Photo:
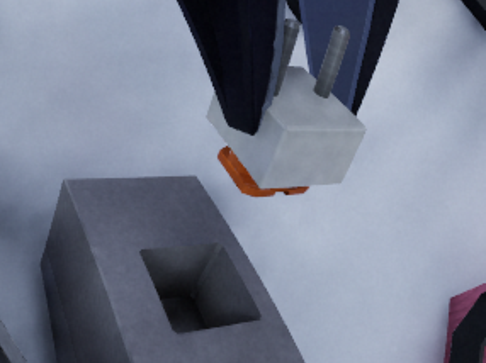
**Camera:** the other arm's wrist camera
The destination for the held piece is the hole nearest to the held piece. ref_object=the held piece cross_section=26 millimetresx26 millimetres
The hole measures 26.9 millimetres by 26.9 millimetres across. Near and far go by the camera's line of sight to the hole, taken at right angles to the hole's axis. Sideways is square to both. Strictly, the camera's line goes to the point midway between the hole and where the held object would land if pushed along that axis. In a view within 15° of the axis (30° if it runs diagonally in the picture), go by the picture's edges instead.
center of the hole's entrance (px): (200, 284)
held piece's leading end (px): (263, 174)
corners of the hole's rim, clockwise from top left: (138, 249), (221, 242), (263, 318), (174, 334)
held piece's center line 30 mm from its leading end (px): (310, 51)
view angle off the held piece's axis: 61 degrees
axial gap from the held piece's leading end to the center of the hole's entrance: 30 mm
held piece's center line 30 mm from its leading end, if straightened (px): (308, 50)
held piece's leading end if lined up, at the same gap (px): (249, 186)
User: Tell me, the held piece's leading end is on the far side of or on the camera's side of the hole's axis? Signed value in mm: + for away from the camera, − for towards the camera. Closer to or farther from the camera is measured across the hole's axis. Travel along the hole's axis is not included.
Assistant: 7
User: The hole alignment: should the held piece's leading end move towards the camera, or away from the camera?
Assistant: towards
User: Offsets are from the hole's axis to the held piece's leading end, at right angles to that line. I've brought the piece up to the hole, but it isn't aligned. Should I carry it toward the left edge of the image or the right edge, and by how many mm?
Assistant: The left edge, 2 mm
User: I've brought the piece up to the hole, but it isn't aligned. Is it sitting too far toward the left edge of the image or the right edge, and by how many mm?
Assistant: The right edge, 2 mm
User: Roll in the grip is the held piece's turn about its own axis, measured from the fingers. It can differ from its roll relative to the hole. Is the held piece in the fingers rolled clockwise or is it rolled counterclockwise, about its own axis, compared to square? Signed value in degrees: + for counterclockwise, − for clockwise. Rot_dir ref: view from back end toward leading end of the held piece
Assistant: -2
